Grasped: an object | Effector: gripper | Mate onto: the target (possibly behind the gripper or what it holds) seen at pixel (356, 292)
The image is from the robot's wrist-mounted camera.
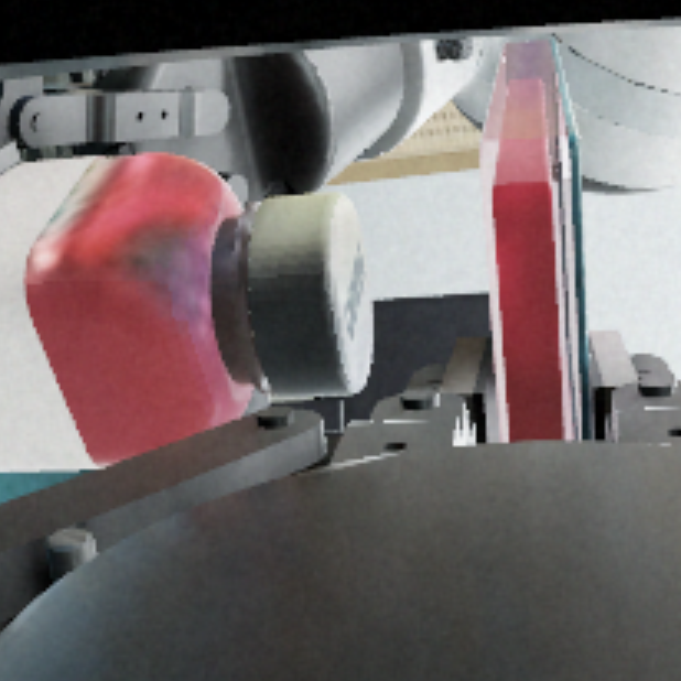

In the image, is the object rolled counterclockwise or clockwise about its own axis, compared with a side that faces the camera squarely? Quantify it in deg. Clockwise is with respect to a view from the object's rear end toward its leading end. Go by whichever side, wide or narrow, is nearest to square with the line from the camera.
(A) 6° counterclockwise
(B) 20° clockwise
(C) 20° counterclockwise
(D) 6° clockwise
C
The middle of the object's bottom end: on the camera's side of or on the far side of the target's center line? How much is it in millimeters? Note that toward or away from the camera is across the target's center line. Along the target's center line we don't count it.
Unclear from this view: probably between 4.0 mm to the camera's side and 12.0 mm to the far side. A closer look or another angle would help.
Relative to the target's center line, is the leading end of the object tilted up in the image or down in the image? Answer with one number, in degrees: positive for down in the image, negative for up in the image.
-1
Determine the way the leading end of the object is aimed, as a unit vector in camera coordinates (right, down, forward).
[-1.00, 0.06, 0.05]
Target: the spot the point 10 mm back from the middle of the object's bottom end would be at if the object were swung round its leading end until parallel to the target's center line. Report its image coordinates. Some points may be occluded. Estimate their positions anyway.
x=556, y=279
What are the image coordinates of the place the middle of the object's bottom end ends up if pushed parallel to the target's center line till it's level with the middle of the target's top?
x=356, y=294
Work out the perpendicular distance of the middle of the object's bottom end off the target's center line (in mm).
0.4
